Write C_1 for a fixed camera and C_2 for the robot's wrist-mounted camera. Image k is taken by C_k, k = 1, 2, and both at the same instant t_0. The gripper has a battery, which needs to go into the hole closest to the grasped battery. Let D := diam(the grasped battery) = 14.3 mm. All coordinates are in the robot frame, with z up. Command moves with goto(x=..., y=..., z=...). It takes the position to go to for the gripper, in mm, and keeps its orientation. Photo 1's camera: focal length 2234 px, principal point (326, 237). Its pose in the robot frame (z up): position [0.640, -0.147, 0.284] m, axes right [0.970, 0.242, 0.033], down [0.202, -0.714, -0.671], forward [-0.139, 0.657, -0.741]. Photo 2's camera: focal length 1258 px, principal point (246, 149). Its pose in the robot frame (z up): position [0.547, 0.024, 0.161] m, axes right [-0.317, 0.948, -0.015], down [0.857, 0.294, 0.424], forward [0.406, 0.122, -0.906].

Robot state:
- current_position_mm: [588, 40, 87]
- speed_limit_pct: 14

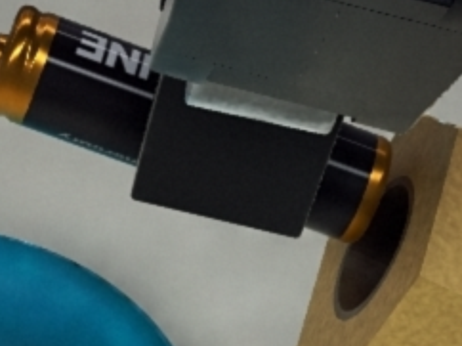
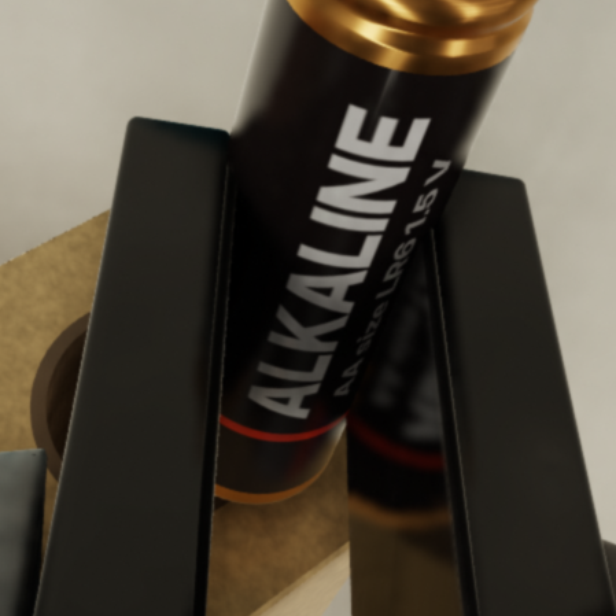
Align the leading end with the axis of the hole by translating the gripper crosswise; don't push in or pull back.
goto(x=588, y=33, z=86)

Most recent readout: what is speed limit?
14%

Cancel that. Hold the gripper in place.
goto(x=588, y=40, z=87)
